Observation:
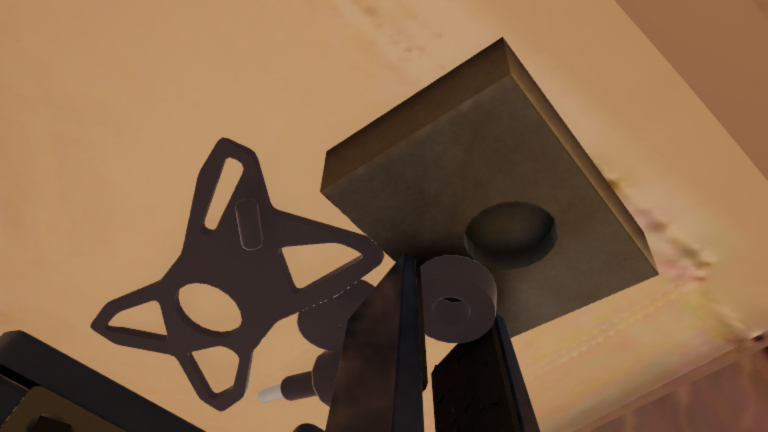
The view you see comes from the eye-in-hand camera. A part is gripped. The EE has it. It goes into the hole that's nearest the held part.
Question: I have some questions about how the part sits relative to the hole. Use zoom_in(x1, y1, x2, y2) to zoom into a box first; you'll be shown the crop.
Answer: zoom_in(280, 90, 600, 410)
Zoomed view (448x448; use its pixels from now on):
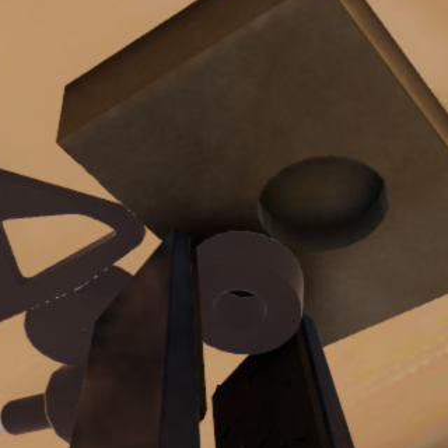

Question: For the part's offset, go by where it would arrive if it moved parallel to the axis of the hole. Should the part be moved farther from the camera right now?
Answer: No

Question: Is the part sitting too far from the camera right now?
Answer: Yes

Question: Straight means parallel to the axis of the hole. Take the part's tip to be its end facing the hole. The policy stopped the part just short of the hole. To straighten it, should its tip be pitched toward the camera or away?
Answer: Its tip should be pitched toward the camera.

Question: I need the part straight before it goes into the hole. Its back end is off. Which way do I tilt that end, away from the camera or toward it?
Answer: Away from the camera.
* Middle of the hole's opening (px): [322, 205]
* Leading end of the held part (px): [243, 276]
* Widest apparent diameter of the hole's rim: 133 px
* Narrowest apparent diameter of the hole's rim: 94 px
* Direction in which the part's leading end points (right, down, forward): [0.16, -0.57, 0.81]
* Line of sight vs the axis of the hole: 44 degrees
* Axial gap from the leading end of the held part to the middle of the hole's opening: 3.4 mm
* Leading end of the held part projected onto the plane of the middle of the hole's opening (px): [243, 263]
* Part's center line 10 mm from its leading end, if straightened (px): [246, 316]
